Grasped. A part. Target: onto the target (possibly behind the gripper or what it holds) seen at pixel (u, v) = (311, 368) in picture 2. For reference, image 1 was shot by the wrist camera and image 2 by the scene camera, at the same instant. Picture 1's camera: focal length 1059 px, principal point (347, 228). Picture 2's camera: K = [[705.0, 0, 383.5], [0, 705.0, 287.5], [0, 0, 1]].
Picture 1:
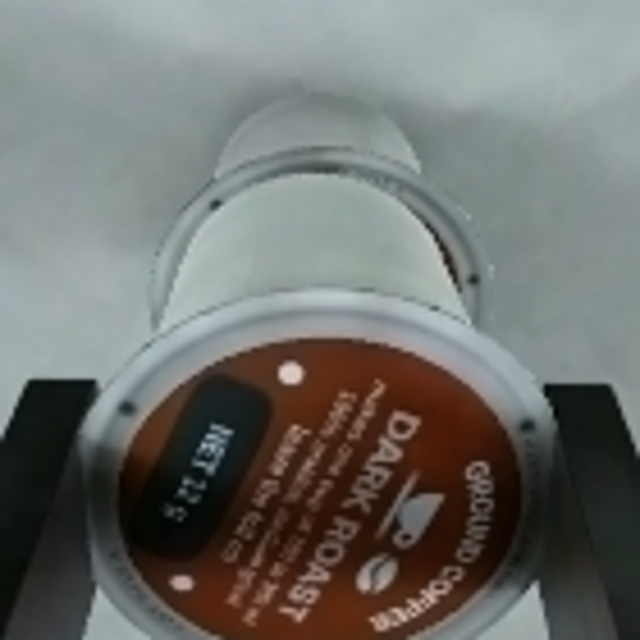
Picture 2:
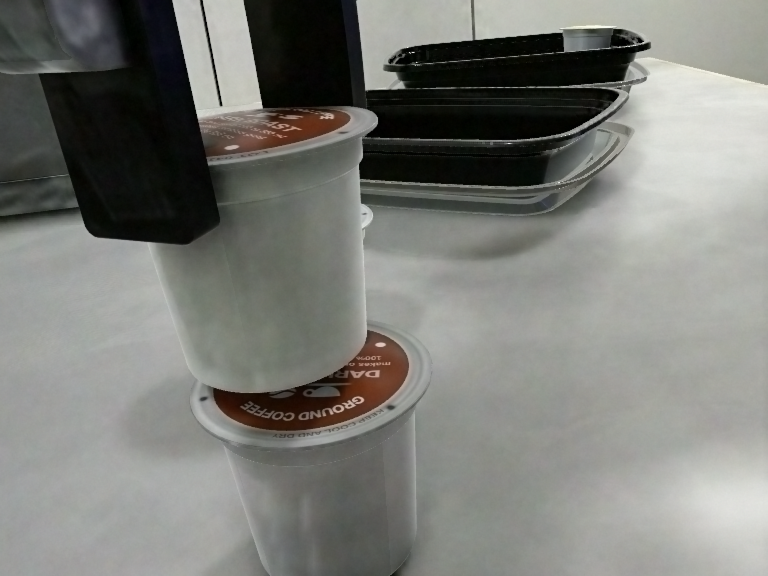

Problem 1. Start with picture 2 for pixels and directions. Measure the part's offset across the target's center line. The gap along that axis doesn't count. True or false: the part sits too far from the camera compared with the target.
True
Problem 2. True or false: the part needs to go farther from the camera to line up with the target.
False
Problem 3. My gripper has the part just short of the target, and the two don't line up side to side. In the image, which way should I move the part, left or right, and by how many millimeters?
Right, 6 mm
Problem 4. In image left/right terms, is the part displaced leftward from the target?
Yes
